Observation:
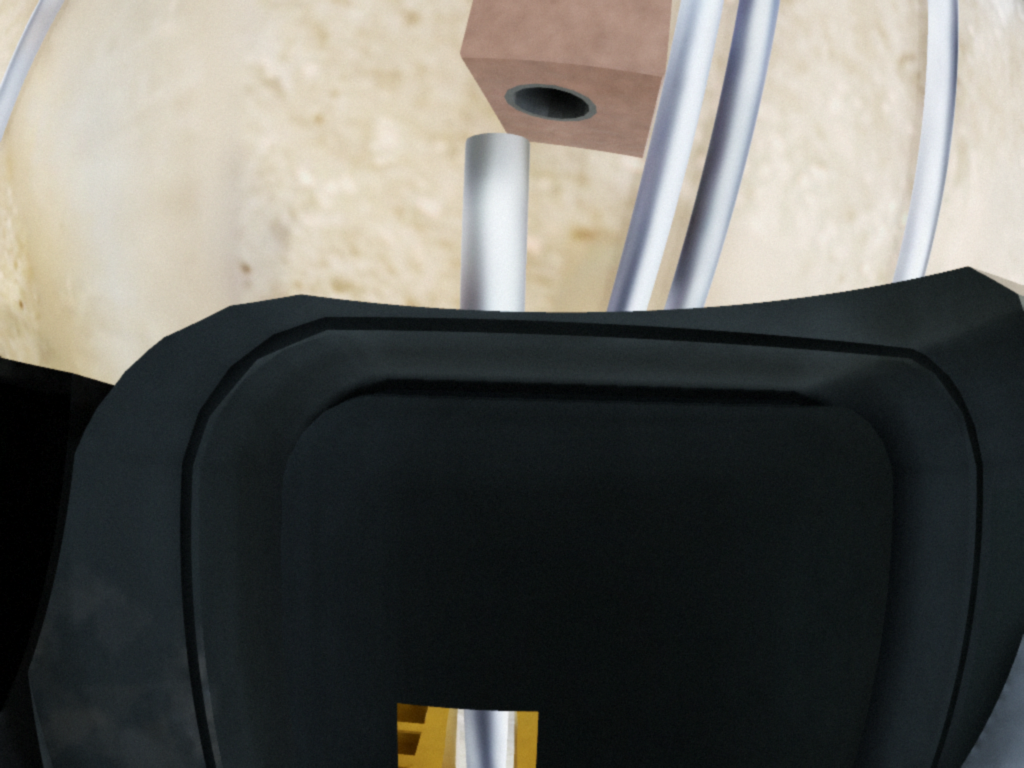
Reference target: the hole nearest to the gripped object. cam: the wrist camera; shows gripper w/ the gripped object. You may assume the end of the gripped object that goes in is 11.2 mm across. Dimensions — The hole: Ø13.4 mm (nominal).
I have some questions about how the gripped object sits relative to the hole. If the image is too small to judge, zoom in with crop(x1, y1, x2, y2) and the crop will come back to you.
crop(310, 20, 680, 390)
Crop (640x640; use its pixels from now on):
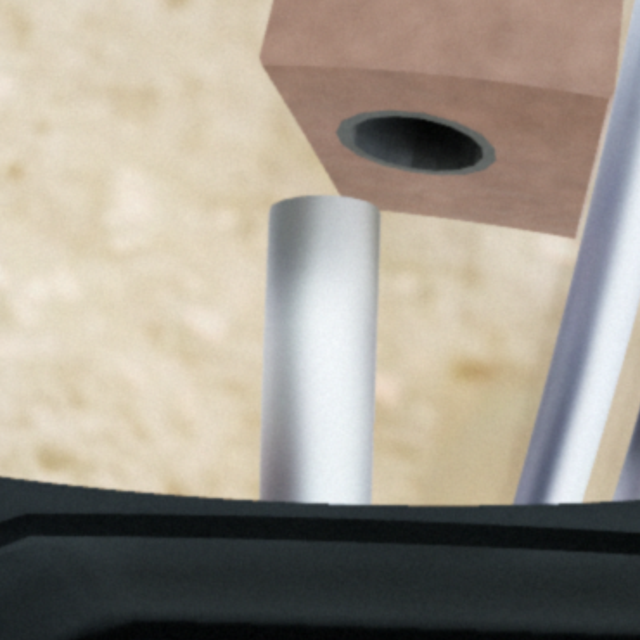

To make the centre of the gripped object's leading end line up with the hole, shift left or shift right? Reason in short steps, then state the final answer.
Leading end at (324, 211), hole at (416, 145)
Gap along the axis ≈ 8.4 mm
Pushed straight in, it lands at (338, 139)
Its miss has a component of 77.2 px left
Scale that way ≈ 9.83 px/mm
Offset = 77.2 / 9.83 = 7.9 mm
Answer: right

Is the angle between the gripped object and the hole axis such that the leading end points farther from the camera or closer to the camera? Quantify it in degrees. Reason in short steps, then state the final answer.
If it were straight, the gripped object would be seen about 73° from end-on
It's seen about 73° from end-on
Its back end leans 73 - 73 = 0°
Answer: 0 deg

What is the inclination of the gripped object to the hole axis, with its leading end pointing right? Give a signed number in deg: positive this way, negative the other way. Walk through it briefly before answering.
Leading end at (324, 211)
20 mm back along its center line: (318, 402)
If it were straight, that would be at (291, 399)
The difference has a component of 27.0 px right
At about 10.01 px/mm, that's 27.0 / 10.01 = 2.7 mm
Its back end leans asin(2.7 / 20) = 8° that way, so its leading end points left
Answer: -8

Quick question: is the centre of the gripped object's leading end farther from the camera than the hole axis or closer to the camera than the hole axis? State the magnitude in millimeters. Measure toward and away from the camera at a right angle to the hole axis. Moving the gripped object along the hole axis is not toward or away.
farther, 2.1 mm

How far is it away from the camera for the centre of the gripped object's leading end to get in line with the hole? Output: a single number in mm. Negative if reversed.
-2.1

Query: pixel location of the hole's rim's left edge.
(349, 133)

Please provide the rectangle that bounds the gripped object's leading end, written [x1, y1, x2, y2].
[268, 194, 381, 226]

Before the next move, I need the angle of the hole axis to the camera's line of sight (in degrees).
67 deg

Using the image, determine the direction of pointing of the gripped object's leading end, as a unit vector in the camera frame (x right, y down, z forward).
[0.03, -0.98, -0.20]

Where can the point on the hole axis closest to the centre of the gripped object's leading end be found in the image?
(403, 218)
